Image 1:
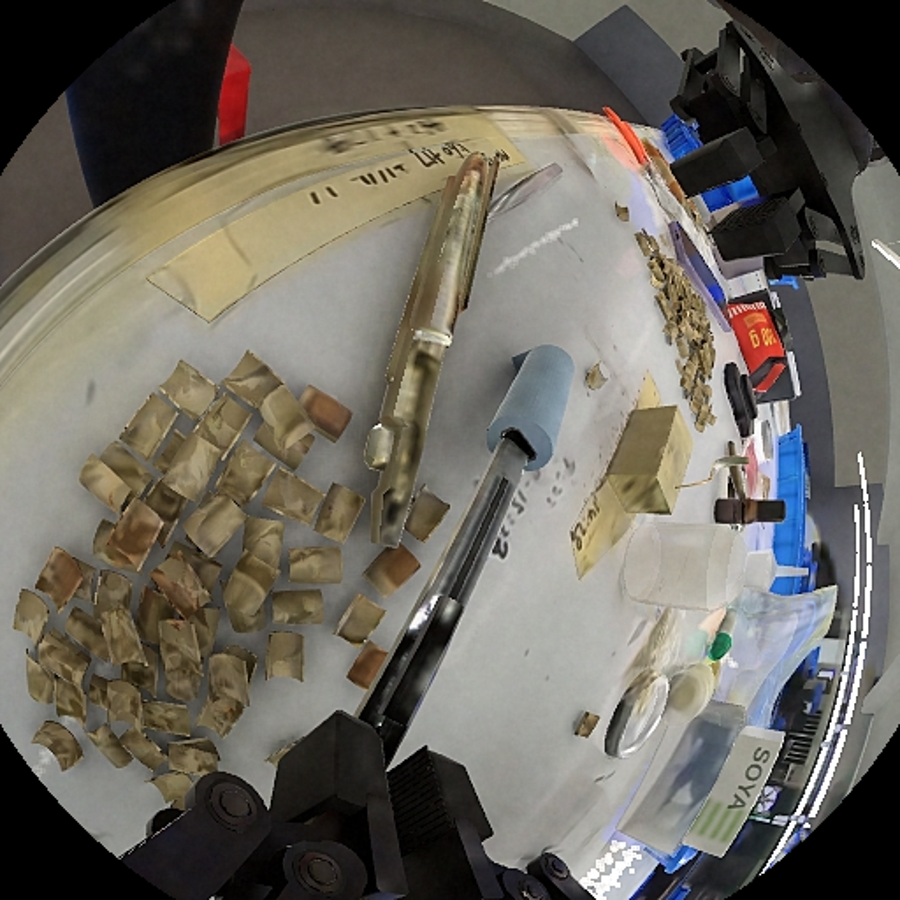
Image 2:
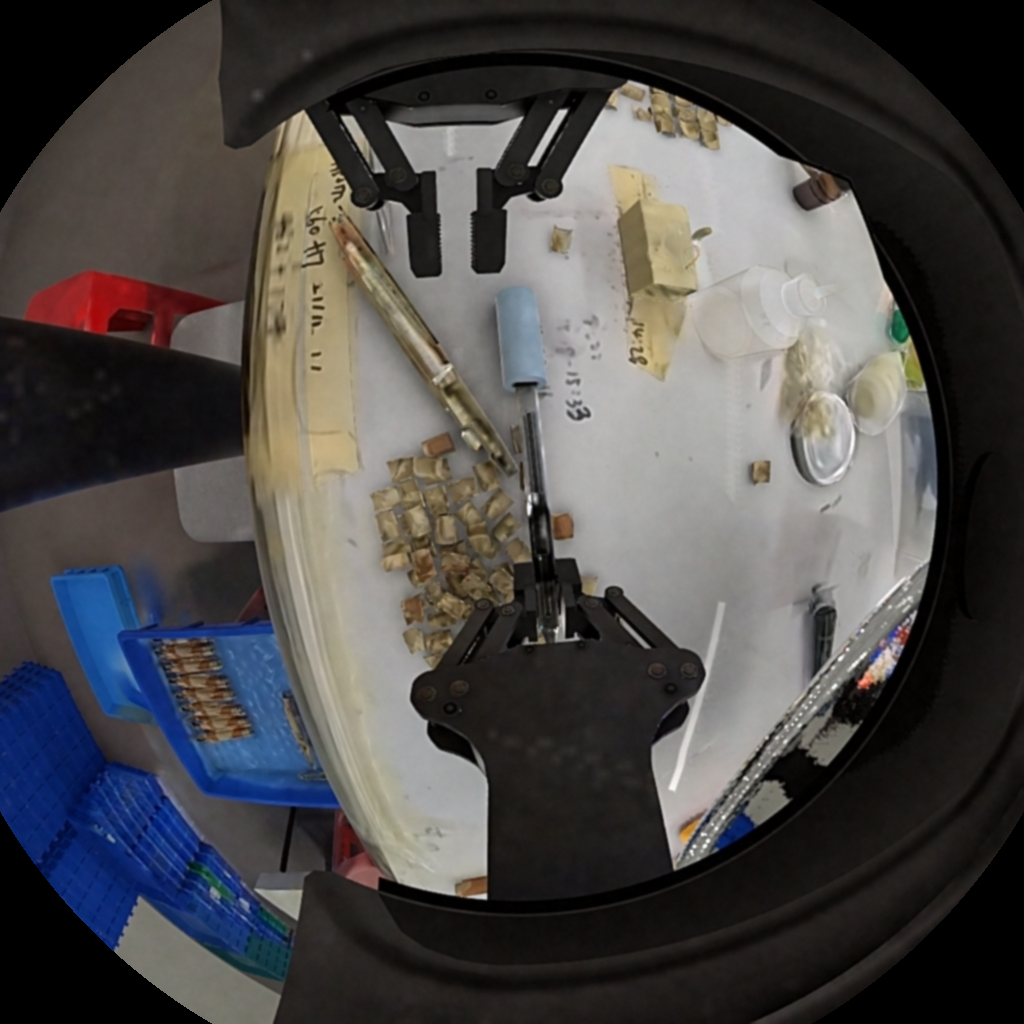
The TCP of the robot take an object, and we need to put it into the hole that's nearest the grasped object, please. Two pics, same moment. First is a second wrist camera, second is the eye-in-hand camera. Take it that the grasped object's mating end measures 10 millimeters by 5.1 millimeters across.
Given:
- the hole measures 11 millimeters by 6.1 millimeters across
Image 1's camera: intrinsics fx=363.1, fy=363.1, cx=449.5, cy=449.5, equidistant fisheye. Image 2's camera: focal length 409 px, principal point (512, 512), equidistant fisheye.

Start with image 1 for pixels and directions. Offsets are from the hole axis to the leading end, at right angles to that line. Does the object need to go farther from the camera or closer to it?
Closer to the camera, by 2.0 mm.

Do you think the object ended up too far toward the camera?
No

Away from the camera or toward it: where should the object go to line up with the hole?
Toward it

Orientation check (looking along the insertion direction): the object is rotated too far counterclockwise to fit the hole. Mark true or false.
True

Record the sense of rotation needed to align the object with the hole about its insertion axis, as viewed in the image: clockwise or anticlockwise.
clockwise

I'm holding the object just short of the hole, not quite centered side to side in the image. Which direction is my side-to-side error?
Leftward.

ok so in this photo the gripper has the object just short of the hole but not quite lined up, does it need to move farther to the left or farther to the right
farther to the right
